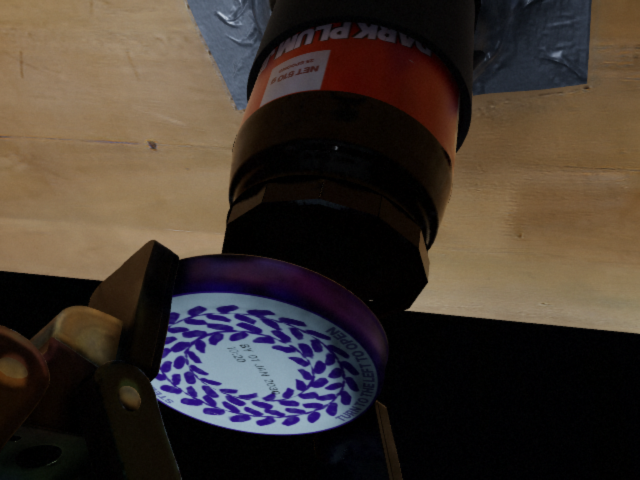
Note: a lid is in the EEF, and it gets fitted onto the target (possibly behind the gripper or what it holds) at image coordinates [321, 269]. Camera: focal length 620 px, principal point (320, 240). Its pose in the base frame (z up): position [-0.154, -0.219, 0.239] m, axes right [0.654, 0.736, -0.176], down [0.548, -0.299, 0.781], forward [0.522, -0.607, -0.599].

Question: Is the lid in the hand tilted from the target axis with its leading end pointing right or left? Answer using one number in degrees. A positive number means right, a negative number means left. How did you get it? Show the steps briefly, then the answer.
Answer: Leading end at (255, 341)
10 mm back along its center line: (248, 376)
If it were straight, that would be at (245, 377)
The difference has a component of 2.0 px right
At about 4.14 px/mm, that's 2.0 / 4.14 = 0.5 mm
Its back end leans asin(0.5 / 10) = 3° that way, so its leading end points left
Final answer: -3
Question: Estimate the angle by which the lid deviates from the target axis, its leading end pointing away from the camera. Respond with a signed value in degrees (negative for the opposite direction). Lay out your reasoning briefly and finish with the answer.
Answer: If it were straight, the lid would be seen about 64° from end-on
It's seen about 57° from end-on
Its back end leans 64 - 57 = 7° towards the camera, so its leading end points away from the camera
Final answer: 7
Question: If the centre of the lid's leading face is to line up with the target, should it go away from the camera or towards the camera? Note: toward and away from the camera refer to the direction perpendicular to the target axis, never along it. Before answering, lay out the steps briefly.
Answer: Leading end at (255, 341), target at (321, 269)
Gap along the axis ≈ 30.3 mm
Pushed straight on, it lands at (281, 247)
Its miss has a component of 11.9 px towards the camera
Scale that way ≈ 2.0 px/mm
Offset = 11.9 / 2.0 = 6.0 mm
Final answer: away
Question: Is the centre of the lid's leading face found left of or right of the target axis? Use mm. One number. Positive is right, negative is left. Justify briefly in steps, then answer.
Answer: Leading end at (255, 341), target at (321, 269)
Gap along the axis ≈ 30.3 mm
Pushed straight on, it lands at (281, 247)
Its miss has a component of 44.5 px left
Scale that way ≈ 3.5 px/mm
Offset = 44.5 / 3.5 = 12.7 mm
Final answer: -12.7
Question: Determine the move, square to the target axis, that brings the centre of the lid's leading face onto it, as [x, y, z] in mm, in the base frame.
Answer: [13.6, 3.4, 0.0]
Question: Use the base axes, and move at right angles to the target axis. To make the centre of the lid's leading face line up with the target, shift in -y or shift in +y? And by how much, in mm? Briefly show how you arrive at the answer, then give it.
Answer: Move right ≈ 12.7 mm, along [0.78, 0.63, 0.00]
Move away from the camera ≈ 5.9 mm, along [0.63, -0.78, 0.00]
y: 12.7 × 0.63 + 5.9 × -0.78 = 3.4 mm
Final answer: 3.4 mm +y
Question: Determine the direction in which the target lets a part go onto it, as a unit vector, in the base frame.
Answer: [0.00, 0.00, -1.00]
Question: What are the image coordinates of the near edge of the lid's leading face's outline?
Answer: (270, 256)
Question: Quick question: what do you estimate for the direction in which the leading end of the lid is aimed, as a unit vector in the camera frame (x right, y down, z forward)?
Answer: [0.11, -0.72, 0.68]
